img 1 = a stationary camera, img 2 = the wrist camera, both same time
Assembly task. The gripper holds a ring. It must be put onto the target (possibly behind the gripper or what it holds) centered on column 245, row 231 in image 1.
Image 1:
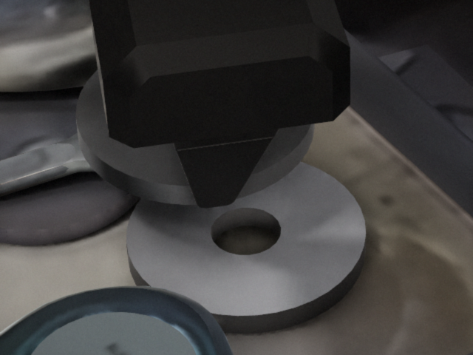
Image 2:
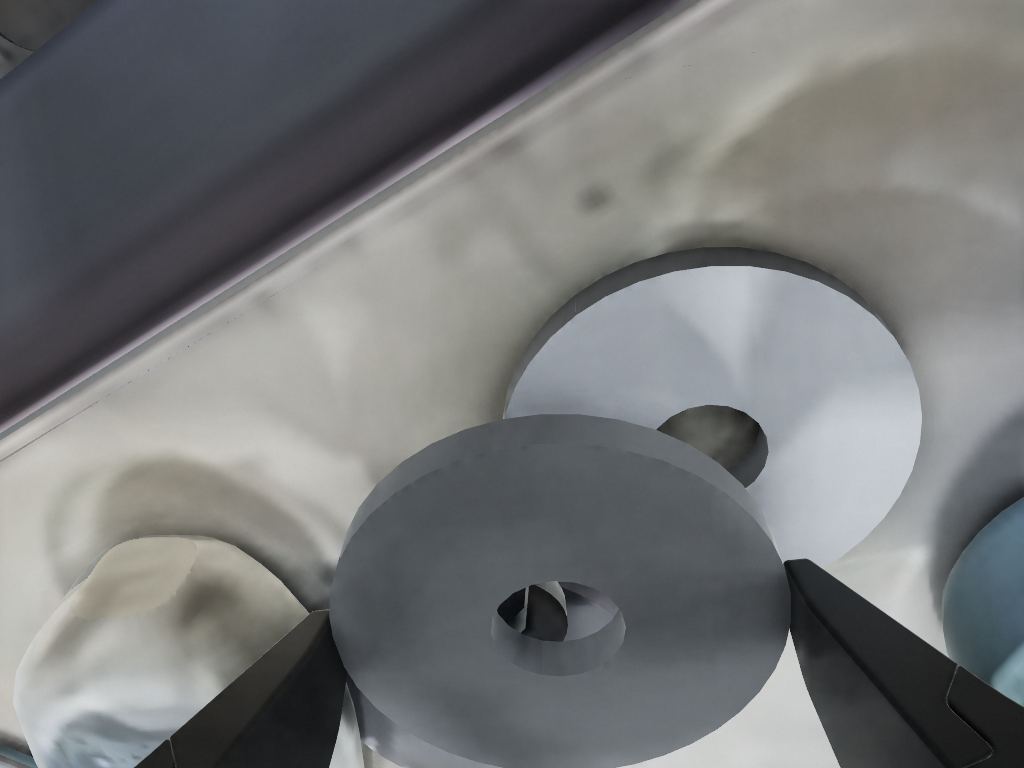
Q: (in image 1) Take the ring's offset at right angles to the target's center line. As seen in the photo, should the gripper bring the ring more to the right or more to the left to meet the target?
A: It should bring it more to the right.
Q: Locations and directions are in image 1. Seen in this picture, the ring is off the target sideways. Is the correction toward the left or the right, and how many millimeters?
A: Toward the right, 13.5 mm
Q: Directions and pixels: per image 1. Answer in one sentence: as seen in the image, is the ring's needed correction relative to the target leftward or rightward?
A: Its needed correction is rightward.
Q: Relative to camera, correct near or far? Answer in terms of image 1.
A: Near
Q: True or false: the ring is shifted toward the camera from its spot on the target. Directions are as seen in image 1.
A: False
